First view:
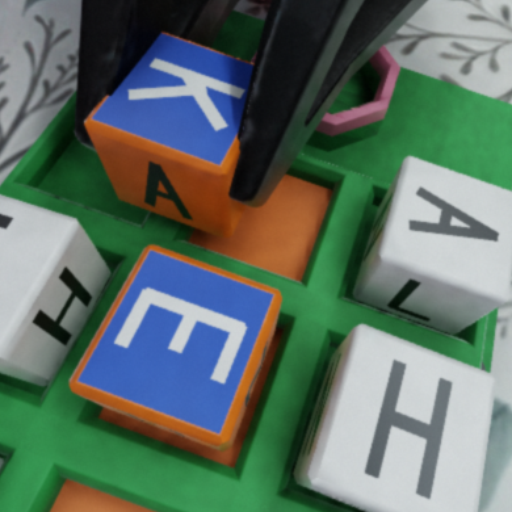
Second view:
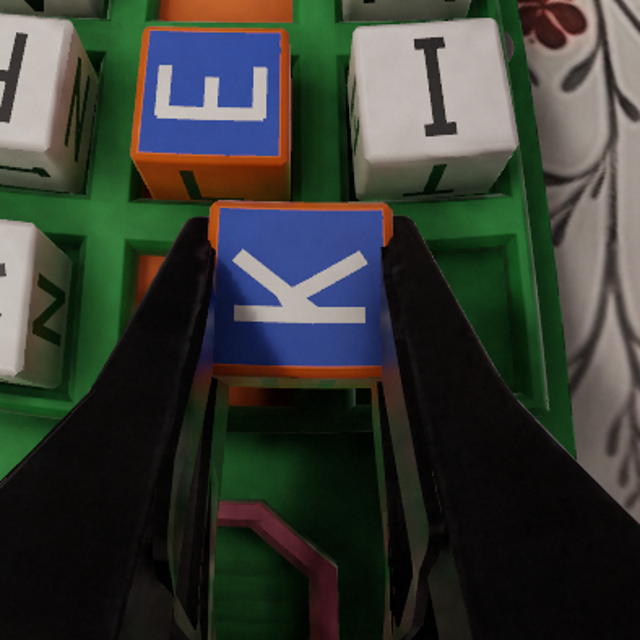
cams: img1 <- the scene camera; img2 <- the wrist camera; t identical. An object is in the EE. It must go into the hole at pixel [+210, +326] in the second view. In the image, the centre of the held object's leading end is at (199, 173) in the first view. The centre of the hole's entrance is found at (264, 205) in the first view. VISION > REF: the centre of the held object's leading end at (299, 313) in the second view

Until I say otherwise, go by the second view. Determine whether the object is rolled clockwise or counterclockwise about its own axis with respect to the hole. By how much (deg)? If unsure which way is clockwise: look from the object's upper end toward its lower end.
clockwise, 1.2°
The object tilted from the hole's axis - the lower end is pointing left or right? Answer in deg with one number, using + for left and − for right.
0.6
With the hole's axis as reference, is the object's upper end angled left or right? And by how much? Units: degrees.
right, 0.6°
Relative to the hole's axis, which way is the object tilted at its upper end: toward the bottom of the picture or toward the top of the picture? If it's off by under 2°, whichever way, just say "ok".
ok
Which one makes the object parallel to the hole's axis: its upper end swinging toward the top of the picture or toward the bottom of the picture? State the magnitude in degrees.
0.0°
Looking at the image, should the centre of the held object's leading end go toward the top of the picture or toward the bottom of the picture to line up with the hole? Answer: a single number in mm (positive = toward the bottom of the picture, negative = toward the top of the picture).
1
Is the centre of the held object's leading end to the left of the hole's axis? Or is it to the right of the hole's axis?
right
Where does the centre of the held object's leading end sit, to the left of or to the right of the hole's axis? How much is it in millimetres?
right, 12 mm
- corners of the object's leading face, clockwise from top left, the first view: (173, 112), (275, 149), (229, 243), (114, 200)
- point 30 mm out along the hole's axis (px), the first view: (274, 92)
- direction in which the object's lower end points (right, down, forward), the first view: [-0.13, 0.49, 0.86]
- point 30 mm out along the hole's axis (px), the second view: (180, 287)
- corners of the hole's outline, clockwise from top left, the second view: (127, 240), (299, 245), (301, 412), (116, 404)
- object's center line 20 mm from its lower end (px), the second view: (300, 286)
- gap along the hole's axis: 5 mm
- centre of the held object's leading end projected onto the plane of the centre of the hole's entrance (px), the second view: (299, 319)
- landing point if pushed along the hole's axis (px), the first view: (201, 189)
